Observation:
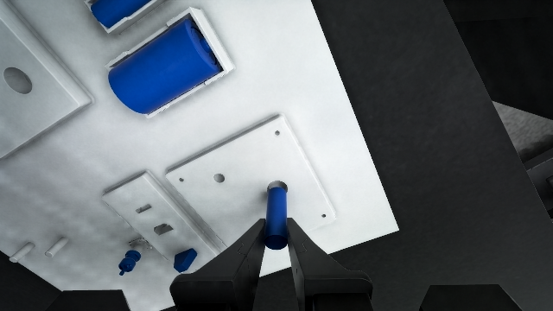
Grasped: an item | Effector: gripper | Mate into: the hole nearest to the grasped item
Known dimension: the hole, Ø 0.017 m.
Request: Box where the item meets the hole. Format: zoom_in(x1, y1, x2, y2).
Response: zoom_in(230, 170, 330, 270)
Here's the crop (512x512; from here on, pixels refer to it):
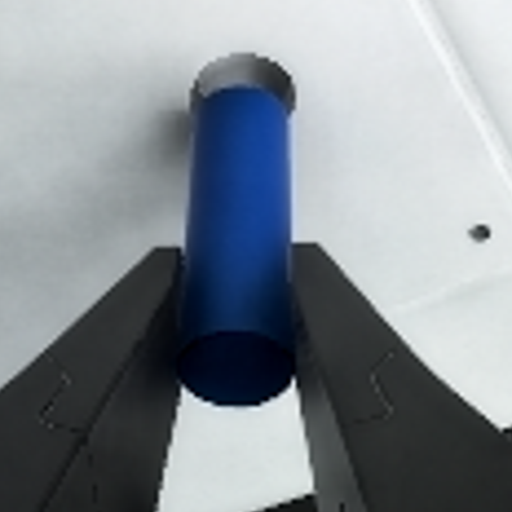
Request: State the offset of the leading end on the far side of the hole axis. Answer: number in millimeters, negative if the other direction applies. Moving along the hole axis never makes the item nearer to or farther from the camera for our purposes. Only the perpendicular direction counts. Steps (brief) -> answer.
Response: Leading end at x=241, y=120, hole at x=243, y=98
Gap along the axis ≈ 1.1 mm
Pushed straight in, it lands at x=241, y=116
Its miss has a component of 18.3 px away from the camera
Scale that way ≈ 4.89 px/mm
Offset = 18.3 / 4.89 = 3.7 mm
Answer: +3.7
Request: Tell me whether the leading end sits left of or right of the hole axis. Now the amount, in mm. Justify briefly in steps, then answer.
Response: Leading end at x=241, y=120, hole at x=243, y=98
Gap along the axis ≈ 1.1 mm
Pushed straight in, it lands at x=241, y=116
Its miss has a component of 1.2 px left
Scale that way ≈ 6.0 px/mm
Offset = 1.2 / 6.0 = 0.2 mm
Answer: 0.2 mm left
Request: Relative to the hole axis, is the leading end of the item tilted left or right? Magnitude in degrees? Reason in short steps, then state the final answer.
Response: Leading end at x=241, y=120
30 mm back along its center line: x=238, y=260
If it were straight, that would be at x=239, y=246
The difference has a component of 1.0 px left
At about 6.89 px/mm, that's 1.0 / 6.89 = 0.1 mm
Its rear end leans asin(0.1 / 30) = 0° that way
Answer: 0°
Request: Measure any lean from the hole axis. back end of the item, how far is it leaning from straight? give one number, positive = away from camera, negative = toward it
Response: +5°
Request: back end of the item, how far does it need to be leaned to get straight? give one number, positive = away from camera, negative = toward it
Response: -5°
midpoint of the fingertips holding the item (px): x=248, y=262
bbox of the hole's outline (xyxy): [191, 54, 294, 139]
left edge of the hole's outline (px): x=190, y=97
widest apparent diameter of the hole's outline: 103 px
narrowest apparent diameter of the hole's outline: 84 px
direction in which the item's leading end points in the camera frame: [0.02, -0.54, 0.84]
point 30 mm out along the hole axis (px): x=241, y=221
